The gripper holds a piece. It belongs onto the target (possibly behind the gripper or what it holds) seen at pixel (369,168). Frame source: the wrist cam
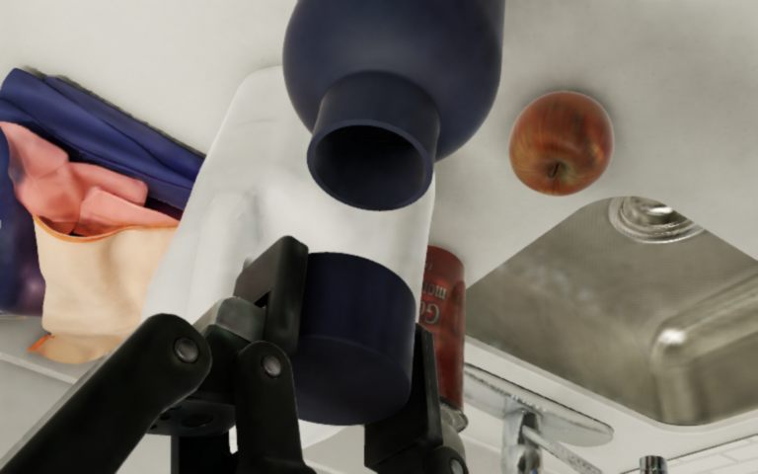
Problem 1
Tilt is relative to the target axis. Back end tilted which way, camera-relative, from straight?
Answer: Toward the camera.
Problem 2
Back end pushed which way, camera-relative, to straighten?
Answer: Away from the camera.
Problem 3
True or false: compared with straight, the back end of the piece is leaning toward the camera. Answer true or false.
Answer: true
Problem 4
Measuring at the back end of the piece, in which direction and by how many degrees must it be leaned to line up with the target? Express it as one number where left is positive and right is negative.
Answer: +2.3°
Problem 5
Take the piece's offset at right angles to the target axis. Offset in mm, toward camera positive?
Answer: -18.2 mm
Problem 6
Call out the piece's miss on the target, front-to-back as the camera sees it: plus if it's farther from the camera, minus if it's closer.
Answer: +18.2 mm
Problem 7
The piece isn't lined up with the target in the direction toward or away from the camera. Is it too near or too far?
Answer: Too far
